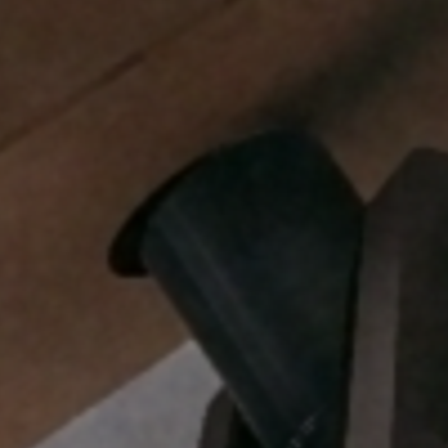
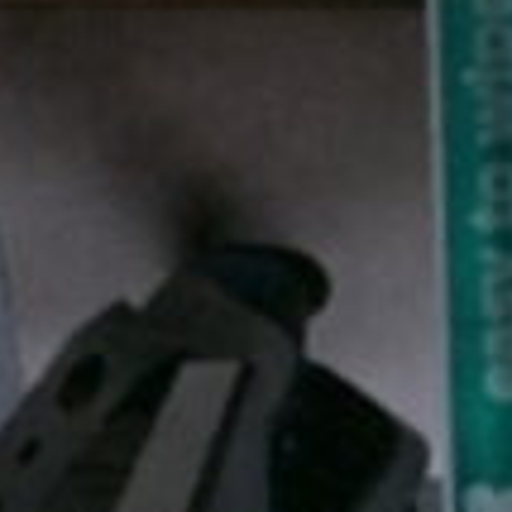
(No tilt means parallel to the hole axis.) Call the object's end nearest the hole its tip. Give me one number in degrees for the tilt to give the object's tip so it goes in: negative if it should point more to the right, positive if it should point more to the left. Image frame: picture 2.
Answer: +6°

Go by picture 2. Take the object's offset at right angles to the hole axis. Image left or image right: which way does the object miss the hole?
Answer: Image left

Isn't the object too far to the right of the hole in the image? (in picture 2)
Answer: No

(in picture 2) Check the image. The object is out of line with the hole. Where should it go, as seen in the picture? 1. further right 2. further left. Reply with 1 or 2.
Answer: 1

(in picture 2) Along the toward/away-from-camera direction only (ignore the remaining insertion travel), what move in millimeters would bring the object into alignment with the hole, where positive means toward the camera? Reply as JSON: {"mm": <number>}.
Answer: {"mm": -1.6}
